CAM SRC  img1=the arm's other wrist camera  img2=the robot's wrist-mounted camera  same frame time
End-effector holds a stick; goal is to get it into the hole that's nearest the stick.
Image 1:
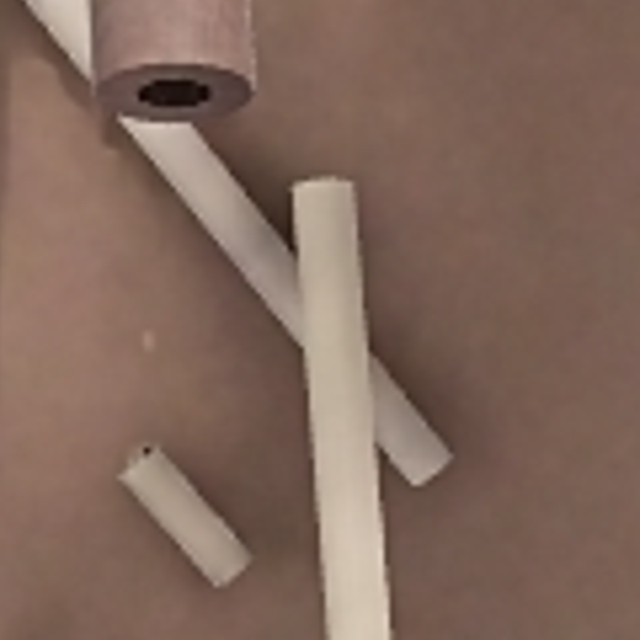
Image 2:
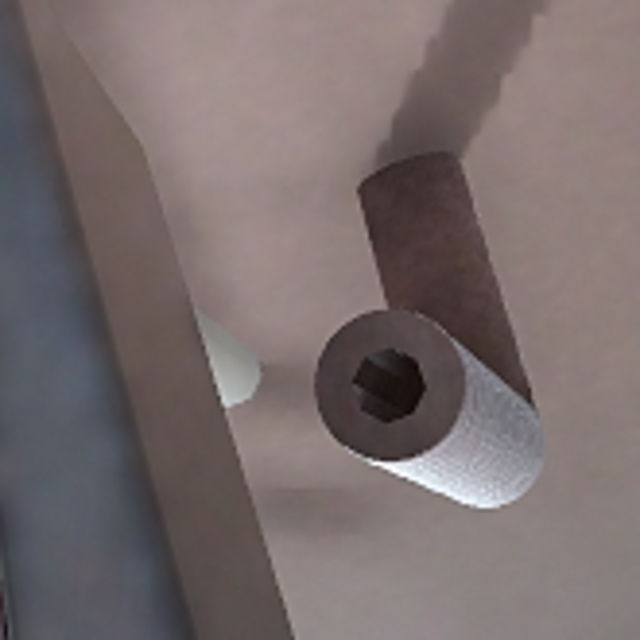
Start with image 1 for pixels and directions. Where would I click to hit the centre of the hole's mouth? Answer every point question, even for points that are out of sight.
[174, 93]
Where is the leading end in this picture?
[323, 187]
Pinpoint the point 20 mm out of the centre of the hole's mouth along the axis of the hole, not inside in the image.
[191, 371]
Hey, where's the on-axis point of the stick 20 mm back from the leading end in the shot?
[345, 466]
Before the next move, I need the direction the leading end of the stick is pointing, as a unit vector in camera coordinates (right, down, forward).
[-0.09, -0.99, 0.11]
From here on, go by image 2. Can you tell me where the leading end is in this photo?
[230, 374]
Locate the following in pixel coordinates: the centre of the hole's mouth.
[388, 385]
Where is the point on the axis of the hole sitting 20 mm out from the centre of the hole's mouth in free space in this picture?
[338, 353]
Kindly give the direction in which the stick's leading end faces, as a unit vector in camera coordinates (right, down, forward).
[0.28, 0.33, 0.90]
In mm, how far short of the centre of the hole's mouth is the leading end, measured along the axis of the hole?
6.2 mm
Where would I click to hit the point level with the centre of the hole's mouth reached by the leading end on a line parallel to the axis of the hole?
[249, 383]
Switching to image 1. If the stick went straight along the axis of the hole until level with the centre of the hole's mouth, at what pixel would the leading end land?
[317, 105]
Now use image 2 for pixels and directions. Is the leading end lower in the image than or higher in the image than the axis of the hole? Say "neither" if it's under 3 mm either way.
neither
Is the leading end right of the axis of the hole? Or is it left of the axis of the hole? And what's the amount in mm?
left, 10.2 mm
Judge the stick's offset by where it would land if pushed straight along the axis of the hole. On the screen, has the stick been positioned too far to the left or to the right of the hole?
It has been positioned too far to the left.
